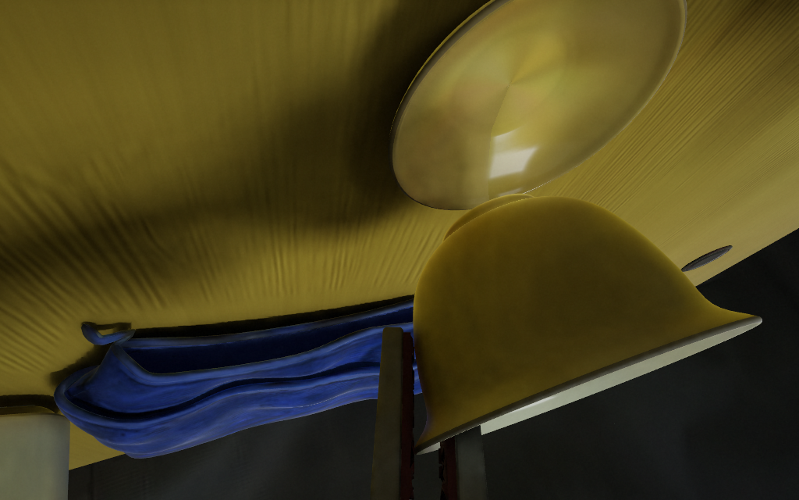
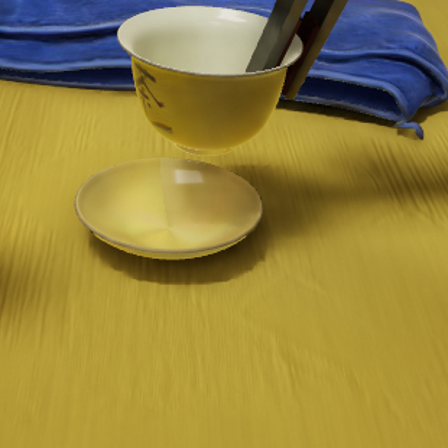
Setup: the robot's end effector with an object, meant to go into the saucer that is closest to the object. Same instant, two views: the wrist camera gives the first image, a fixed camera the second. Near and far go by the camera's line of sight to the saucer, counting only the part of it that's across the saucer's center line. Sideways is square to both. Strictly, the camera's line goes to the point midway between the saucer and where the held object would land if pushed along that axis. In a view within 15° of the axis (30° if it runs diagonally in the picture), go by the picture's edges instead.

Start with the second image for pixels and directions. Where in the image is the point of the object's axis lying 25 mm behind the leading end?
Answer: (207, 96)
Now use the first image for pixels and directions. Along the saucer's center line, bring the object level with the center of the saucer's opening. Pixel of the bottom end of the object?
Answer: (462, 170)
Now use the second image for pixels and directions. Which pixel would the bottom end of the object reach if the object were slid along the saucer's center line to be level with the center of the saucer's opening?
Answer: (202, 181)
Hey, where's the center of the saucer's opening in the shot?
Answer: (169, 200)
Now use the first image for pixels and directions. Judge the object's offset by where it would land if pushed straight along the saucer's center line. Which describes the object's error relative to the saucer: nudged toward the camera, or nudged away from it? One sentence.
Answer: It's nudged away from the camera.
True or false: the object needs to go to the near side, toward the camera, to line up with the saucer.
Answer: True
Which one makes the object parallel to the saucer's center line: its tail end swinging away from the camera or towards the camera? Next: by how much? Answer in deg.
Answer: 1° away
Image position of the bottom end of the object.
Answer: (490, 226)
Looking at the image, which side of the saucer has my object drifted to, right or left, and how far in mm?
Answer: Left, 27 mm
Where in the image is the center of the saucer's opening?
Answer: (532, 120)
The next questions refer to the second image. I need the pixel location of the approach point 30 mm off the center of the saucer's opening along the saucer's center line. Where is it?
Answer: (171, 147)
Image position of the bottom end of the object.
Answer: (204, 141)
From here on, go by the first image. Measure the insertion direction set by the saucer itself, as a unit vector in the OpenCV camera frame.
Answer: [-0.32, -0.84, 0.44]
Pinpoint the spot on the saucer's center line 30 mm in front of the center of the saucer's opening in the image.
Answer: (579, 193)
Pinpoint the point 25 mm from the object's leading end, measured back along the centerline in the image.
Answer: (524, 294)
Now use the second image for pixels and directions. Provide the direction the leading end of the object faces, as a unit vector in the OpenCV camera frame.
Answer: [-0.08, 0.81, 0.58]
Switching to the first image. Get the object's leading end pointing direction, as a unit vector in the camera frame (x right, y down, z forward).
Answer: [-0.31, -0.84, 0.45]
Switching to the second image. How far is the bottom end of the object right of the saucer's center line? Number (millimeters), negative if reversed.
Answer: 17
